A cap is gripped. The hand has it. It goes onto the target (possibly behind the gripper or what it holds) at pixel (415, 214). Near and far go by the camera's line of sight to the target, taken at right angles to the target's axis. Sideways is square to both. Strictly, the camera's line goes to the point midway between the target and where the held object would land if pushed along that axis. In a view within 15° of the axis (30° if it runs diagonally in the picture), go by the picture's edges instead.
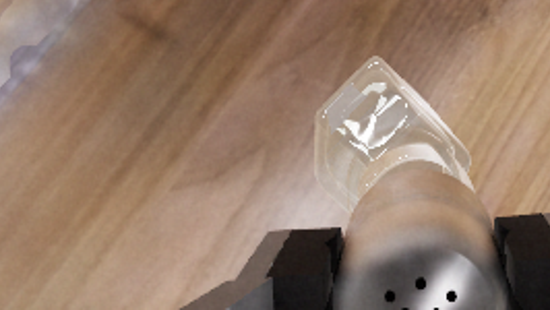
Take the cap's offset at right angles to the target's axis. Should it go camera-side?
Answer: Yes.

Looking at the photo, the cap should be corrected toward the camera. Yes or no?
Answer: Yes

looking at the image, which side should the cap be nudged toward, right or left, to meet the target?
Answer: right

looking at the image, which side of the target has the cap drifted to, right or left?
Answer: left

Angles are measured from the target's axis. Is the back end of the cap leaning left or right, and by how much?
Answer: Left, 11.8°
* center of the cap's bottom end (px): x=420, y=243
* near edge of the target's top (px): x=392, y=155
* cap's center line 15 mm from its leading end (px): x=420, y=294
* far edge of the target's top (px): x=437, y=271
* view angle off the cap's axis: 31.8°
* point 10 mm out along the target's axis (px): x=425, y=239
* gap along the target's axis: 5 mm
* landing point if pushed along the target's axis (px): x=414, y=229
